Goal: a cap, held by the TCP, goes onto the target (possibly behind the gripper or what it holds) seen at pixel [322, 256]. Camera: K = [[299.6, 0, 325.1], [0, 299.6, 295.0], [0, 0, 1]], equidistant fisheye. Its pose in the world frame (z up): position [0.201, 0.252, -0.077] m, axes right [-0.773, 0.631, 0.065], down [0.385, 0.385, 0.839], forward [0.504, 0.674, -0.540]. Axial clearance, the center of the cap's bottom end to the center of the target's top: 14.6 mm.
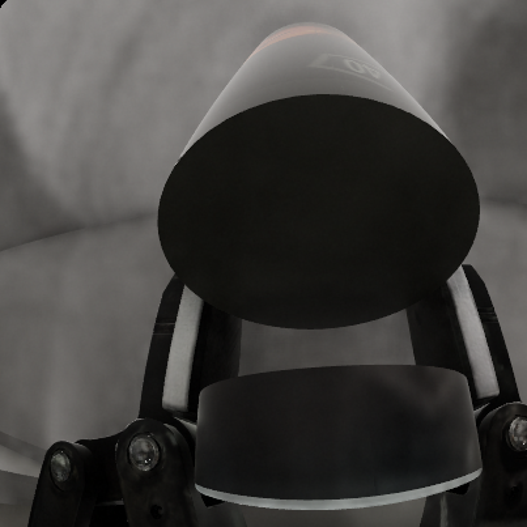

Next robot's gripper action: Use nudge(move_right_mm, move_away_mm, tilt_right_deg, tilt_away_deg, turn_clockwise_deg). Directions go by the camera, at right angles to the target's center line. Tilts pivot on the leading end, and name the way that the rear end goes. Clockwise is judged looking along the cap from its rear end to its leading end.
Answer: nudge(-0.1, -18.0, 1, -1, 0)

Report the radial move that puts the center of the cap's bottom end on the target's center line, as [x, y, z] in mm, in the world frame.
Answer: [-10.7, -14.5, 0.0]

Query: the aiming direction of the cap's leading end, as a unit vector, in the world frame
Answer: [-0.03, 0.00, -1.00]

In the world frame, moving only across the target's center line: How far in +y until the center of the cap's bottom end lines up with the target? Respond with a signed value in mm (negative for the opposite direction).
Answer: -14.5

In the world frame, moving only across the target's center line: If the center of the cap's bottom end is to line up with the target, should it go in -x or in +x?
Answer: -x

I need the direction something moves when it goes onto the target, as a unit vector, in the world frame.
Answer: [0.00, 0.00, -1.00]

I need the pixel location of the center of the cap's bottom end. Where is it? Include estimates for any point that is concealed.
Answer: (334, 406)

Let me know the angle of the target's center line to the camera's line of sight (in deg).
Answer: 50

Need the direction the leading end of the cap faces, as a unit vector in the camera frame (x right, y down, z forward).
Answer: [-0.04, -0.85, 0.53]

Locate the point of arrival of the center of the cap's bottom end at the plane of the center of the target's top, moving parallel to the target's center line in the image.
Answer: (328, 323)
